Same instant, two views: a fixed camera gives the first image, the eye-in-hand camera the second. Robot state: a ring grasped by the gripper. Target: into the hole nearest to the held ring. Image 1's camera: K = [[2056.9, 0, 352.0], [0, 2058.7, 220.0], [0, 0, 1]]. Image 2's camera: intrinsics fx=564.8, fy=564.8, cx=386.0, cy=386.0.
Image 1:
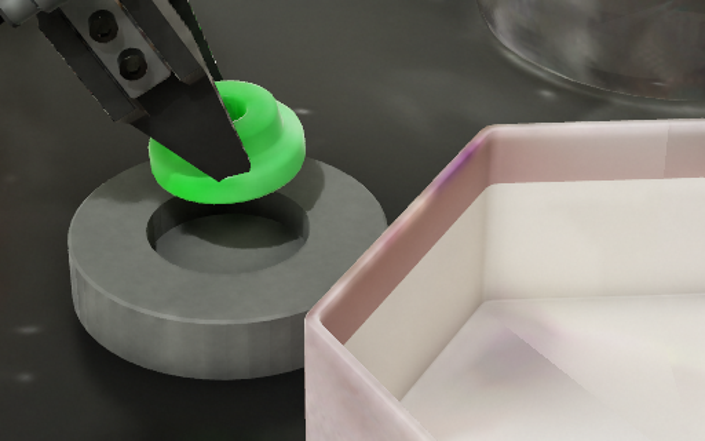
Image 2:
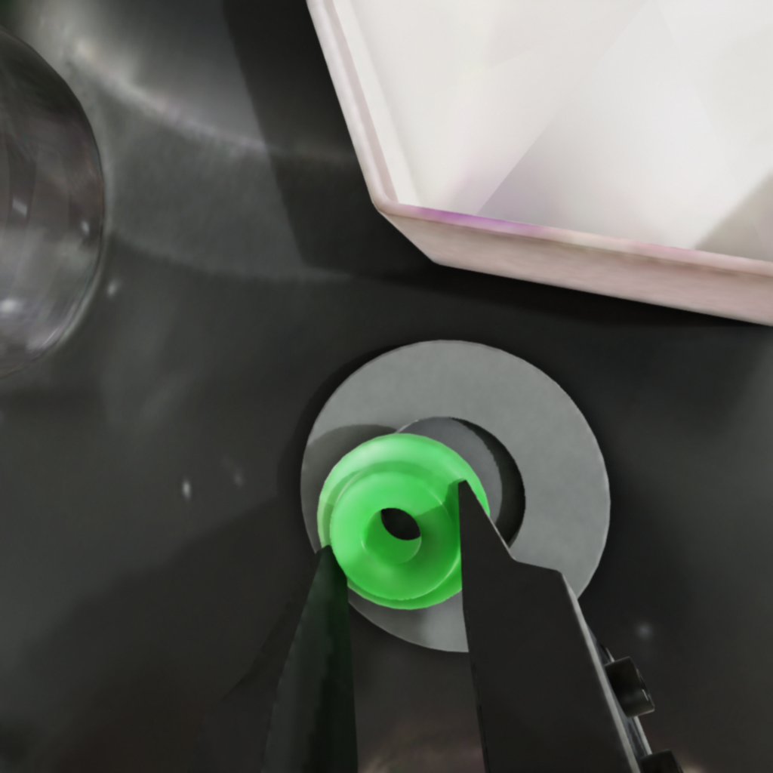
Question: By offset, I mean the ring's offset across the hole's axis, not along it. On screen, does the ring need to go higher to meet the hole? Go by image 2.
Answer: Yes

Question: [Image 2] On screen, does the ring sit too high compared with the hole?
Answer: No

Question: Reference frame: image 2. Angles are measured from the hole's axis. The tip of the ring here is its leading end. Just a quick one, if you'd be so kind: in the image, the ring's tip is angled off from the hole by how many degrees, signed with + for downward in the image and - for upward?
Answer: -3°

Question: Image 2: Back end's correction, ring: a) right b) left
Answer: b
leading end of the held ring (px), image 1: (228, 160)
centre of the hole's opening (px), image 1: (228, 227)
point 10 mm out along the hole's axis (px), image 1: (226, 188)
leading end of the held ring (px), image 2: (405, 515)
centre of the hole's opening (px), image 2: (442, 496)
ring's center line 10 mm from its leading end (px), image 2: (395, 531)
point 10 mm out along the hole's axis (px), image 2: (433, 507)
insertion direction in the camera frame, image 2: [0.29, -0.02, 0.96]
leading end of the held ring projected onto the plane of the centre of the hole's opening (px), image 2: (421, 500)
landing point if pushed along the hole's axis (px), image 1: (230, 215)
